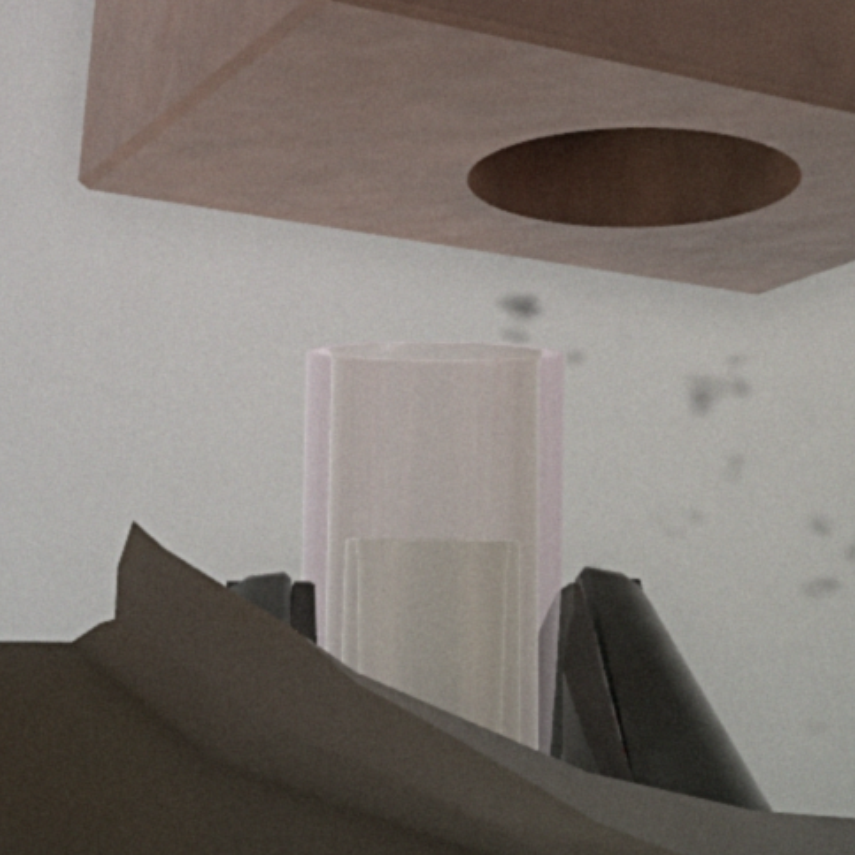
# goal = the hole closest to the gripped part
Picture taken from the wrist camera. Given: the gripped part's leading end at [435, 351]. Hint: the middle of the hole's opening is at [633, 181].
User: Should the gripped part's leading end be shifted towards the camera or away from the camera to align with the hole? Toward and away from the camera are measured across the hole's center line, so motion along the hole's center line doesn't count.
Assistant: Away
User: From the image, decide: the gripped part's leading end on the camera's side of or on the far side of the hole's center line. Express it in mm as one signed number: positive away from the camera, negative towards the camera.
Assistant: -3.1
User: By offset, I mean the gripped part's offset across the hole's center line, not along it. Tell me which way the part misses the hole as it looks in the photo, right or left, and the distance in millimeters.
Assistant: Left, 12.0 millimeters
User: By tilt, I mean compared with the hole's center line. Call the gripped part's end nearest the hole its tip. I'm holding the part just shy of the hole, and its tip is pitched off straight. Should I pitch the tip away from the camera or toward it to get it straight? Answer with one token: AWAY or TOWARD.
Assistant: AWAY
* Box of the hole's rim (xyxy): [467, 127, 800, 227]
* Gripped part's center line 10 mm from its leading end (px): [433, 528]
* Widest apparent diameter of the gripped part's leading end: 258 px
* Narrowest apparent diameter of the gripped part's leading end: 20 px
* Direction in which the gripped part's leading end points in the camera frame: [0.01, -0.97, 0.26]
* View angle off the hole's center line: 73°
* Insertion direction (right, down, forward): [0.01, -0.92, 0.39]
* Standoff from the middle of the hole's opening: 11.4 mm
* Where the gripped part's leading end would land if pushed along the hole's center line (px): [439, 166]
